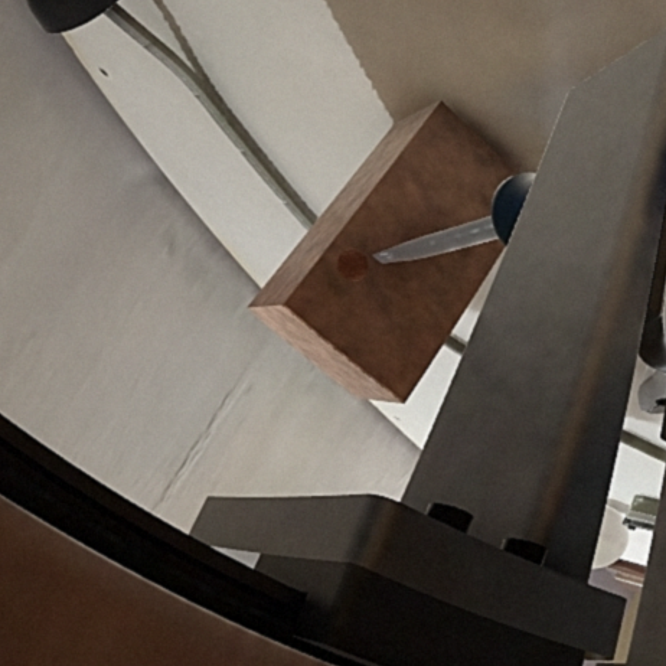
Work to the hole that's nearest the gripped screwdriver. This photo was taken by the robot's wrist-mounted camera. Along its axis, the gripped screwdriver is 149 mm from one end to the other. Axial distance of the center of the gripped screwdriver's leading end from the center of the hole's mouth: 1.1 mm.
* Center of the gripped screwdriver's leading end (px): [378, 259]
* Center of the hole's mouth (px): [353, 264]
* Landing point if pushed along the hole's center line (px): [376, 259]
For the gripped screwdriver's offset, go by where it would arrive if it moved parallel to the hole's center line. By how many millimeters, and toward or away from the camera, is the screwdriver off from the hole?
7.1 mm away from the camera.
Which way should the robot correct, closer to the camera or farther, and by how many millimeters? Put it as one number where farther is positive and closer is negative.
-7.1 mm
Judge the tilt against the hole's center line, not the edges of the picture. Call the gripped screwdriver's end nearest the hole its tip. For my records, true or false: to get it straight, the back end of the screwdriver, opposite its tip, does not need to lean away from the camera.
True
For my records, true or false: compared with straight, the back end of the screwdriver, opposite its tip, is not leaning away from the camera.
False
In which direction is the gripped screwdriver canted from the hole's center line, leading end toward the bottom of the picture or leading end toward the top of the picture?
Down
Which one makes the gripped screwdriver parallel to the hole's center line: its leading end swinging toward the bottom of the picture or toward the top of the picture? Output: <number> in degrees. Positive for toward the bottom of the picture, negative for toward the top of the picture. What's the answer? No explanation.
-2
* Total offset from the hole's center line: 0.71 cm
